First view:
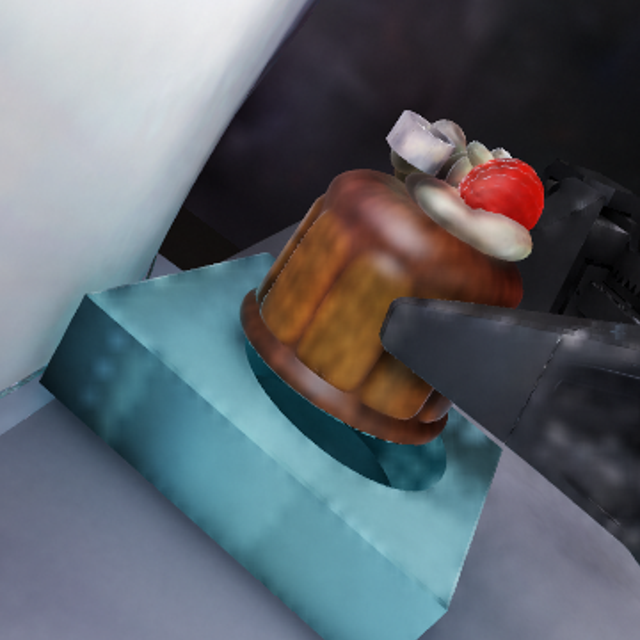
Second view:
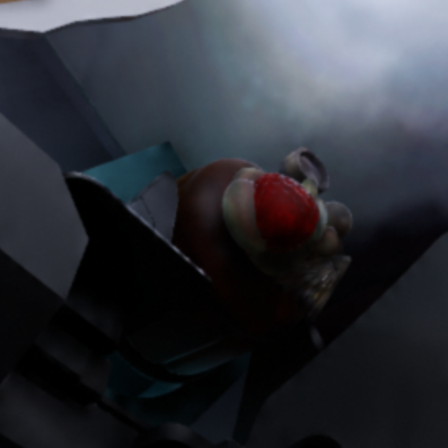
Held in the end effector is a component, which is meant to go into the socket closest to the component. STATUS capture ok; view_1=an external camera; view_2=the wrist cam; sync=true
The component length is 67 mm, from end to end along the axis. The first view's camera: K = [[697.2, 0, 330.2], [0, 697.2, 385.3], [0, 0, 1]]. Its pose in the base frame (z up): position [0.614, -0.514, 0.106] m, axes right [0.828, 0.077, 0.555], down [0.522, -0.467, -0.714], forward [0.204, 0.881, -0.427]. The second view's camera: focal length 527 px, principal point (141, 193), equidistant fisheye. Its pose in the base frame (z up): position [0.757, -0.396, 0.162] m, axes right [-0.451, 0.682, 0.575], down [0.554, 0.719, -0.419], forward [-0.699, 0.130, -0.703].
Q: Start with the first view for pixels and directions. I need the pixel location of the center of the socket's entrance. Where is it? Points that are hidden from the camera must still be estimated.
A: (349, 395)
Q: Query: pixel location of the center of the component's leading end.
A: (341, 366)
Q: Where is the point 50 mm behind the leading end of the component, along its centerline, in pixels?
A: (447, 204)
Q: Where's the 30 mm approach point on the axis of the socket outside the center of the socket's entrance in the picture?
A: (417, 310)
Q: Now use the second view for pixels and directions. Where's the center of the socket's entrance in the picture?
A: (139, 299)
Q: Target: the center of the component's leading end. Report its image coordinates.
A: (162, 290)
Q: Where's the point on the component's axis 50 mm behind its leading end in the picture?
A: (282, 232)
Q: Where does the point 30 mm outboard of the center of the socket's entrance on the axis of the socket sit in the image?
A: (199, 270)
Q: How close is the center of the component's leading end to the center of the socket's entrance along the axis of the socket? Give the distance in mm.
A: 4.3 mm
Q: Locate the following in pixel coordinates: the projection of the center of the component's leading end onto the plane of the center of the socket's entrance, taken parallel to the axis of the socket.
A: (154, 294)
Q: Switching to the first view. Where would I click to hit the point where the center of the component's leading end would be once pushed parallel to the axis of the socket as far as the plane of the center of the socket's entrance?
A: (332, 377)
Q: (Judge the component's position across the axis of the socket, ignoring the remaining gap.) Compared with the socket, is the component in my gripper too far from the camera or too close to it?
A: It's too far from the camera.
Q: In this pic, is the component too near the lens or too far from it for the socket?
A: Too far
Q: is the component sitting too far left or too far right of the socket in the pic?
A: too far left
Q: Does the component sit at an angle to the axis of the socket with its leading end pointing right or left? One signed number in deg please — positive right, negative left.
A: 4
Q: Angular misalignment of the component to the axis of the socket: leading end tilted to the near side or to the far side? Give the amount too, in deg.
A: near side, 1°
